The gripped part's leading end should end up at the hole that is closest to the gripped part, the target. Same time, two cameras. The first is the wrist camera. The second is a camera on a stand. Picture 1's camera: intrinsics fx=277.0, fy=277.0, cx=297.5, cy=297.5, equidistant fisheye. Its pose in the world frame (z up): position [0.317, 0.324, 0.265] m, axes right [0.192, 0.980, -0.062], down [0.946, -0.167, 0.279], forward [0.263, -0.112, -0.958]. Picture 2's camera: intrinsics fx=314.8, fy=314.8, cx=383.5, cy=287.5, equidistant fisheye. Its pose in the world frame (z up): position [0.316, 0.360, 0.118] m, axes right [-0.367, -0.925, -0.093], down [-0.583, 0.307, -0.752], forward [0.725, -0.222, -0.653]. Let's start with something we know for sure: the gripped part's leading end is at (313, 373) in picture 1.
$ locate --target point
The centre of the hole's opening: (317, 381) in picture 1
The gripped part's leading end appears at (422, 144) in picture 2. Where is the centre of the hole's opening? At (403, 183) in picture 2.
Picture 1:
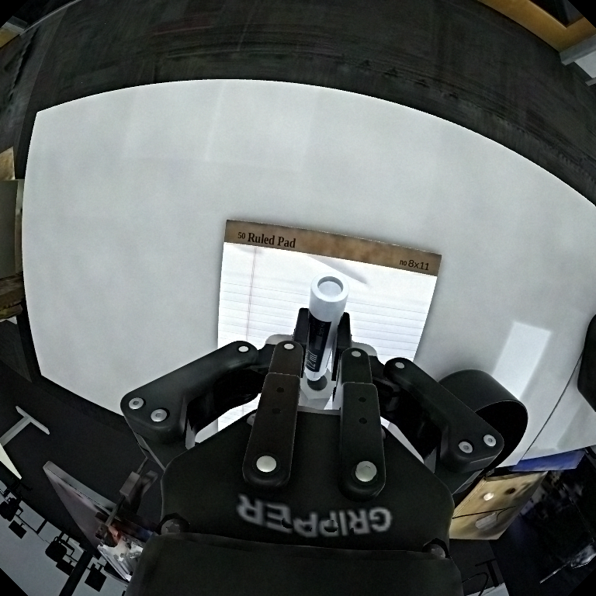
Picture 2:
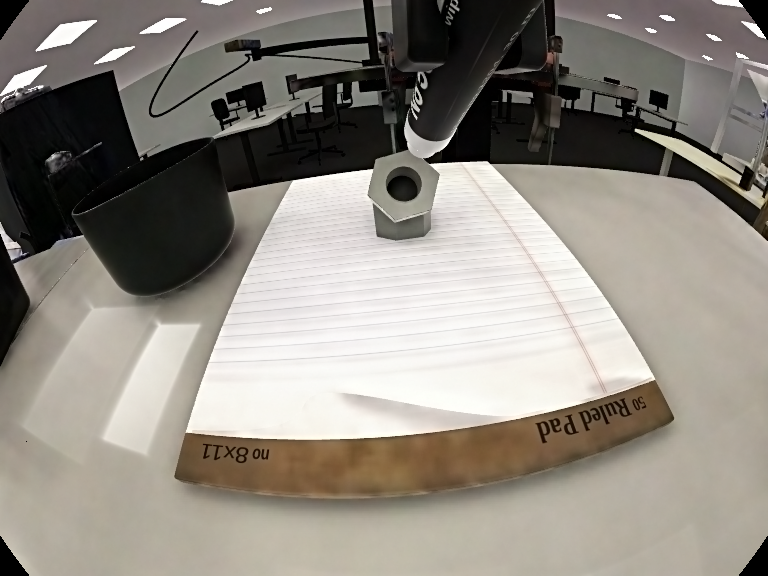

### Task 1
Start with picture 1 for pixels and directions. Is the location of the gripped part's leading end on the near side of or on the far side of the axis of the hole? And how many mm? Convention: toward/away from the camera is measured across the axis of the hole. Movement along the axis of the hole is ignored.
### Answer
near side, 12 mm

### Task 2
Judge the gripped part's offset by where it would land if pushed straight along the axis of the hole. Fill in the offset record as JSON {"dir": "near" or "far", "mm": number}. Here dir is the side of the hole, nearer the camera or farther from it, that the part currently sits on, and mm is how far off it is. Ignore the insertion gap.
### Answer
{"dir": "near", "mm": 12}

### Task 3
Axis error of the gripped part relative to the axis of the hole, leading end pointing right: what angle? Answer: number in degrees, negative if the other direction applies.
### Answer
3

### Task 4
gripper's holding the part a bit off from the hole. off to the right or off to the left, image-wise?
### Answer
to the left

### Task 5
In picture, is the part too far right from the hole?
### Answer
No

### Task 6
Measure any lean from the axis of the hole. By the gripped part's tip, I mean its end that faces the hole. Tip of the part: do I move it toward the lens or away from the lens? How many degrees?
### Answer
Toward the lens, 6°

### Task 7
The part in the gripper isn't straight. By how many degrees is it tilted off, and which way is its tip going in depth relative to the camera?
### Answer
6°, tip away from the camera

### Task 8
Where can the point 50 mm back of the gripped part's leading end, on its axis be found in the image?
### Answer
(319, 343)

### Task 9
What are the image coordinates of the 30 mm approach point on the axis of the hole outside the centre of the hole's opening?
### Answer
(323, 365)

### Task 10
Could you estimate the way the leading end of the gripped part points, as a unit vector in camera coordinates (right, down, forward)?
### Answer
[-0.02, 0.61, 0.80]

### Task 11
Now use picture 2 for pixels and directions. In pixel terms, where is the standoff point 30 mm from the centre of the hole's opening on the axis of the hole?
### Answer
(406, 173)

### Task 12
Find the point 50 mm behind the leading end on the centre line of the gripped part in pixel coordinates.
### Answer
(450, 76)

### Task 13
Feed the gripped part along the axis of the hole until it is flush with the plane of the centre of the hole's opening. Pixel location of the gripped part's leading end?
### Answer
(416, 162)

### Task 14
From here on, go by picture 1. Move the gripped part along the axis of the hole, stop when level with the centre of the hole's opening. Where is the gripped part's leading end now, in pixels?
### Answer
(307, 390)
